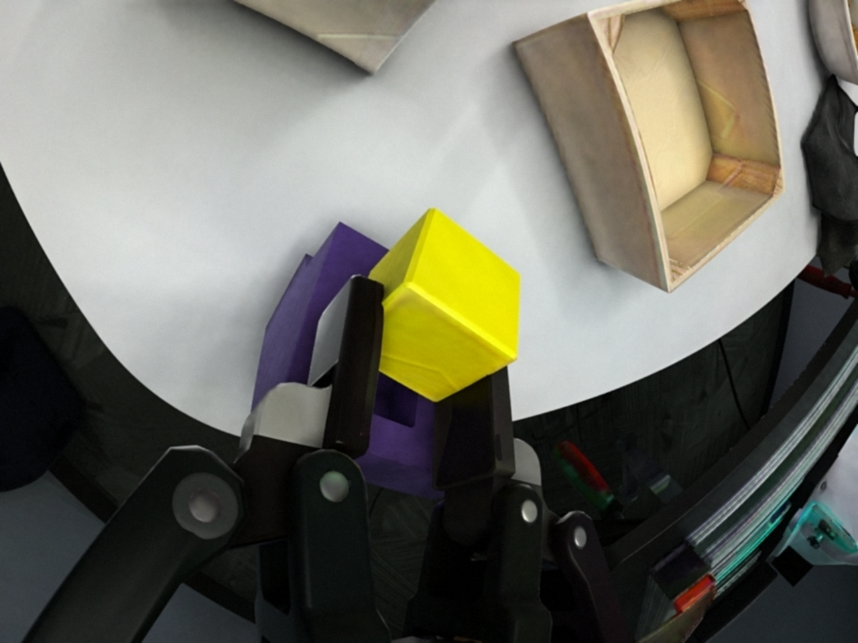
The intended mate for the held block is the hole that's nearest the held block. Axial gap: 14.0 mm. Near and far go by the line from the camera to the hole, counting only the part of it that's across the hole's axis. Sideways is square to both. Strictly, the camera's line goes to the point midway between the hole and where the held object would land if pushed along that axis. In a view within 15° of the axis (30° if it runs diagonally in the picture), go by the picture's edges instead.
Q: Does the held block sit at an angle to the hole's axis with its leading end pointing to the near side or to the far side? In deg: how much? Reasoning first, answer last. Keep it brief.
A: Leading end at x=401, y=336
30 mm back along its center line: x=476, y=277
If it were straight, that would be at x=477, y=278
The difference has a component of 0.2 px to the near side
At about 2.41 px/mm, that's 0.2 / 2.41 = 0.1 mm
Its rear end leans asin(0.1 / 30) = 0° that way
Answer: 0 degrees
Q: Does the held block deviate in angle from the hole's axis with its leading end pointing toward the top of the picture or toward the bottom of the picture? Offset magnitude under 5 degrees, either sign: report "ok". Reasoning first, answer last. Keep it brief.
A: Leading end at x=401, y=336
30 mm back along its center line: x=476, y=277
If it were straight, that would be at x=477, y=278
The difference has a component of 1.0 px toward the top of the picture
At about 4.54 px/mm, that's 1.0 / 4.54 = 0.2 mm
Its rear end leans asin(0.2 / 30) = 0° that way
Answer: ok
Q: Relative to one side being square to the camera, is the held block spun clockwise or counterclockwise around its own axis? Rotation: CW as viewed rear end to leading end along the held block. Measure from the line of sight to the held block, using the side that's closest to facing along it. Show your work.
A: Across its leading end, its midline runs from x=354, y=306 to x=444, y=363
Square to the camera, that would run from x=366, y=291 to x=435, y=380
So it's rolled about 27° counterclockwise
Answer: Counterclockwise
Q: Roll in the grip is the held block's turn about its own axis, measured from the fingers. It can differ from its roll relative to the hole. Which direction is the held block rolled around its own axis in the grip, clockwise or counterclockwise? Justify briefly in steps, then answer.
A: Across its leading end, its midline runs from x=354, y=306 to x=444, y=363
Square in the fingers, that would run from x=351, y=315 to x=445, y=354
So it's rolled about 12° clockwise
Answer: Clockwise
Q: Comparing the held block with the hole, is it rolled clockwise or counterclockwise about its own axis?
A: Clockwise
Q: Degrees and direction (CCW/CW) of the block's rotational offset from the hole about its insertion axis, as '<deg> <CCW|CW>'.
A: 7 CW
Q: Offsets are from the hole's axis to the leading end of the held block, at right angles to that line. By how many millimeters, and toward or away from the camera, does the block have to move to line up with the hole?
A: 2.1 mm toward the camera.
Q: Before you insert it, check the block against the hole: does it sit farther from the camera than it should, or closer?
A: Farther
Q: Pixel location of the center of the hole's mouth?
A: x=374, y=365
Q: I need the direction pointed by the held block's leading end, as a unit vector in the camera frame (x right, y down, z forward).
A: [-0.60, 0.45, 0.66]
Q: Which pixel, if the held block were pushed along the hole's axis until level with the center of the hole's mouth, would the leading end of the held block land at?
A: x=374, y=356
